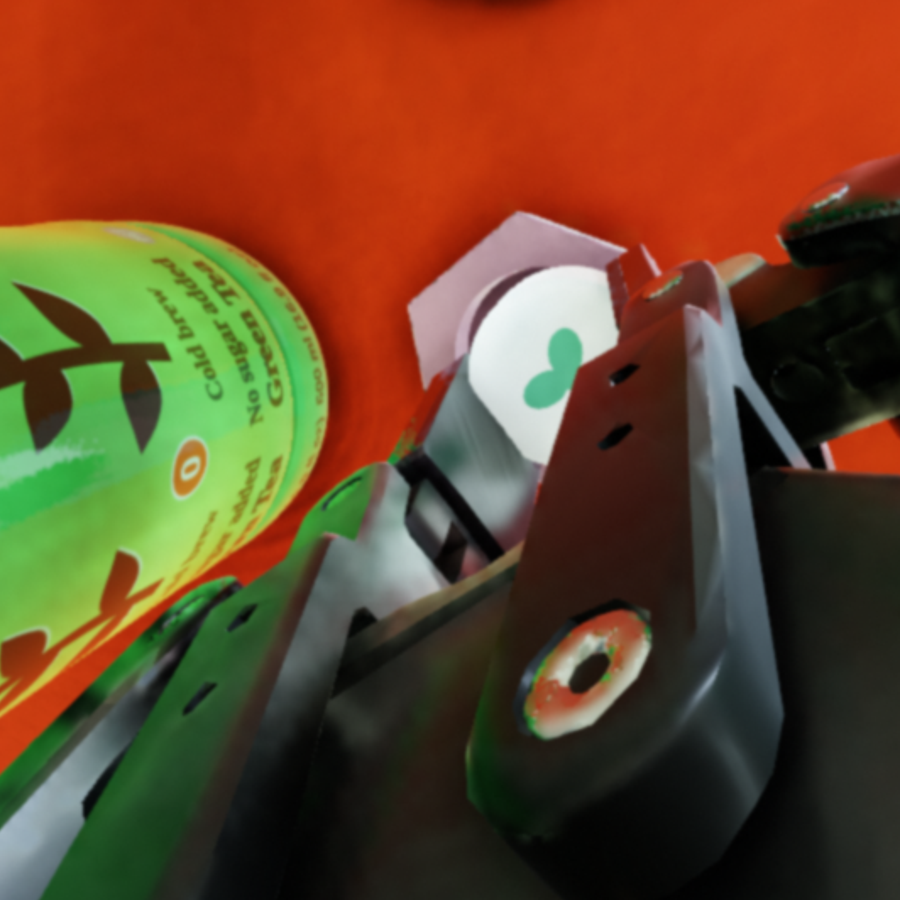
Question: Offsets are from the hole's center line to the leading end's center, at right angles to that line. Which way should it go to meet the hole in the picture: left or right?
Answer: Left

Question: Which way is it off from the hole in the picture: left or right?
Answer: Right

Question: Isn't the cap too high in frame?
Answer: Yes

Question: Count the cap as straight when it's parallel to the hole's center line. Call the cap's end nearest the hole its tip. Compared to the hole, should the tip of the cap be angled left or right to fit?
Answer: Right.

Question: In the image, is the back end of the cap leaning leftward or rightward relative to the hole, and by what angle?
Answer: Rightward, 2°

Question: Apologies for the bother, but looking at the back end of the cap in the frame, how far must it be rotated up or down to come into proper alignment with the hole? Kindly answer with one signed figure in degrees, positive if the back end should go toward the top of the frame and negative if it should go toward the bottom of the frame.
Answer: +5°
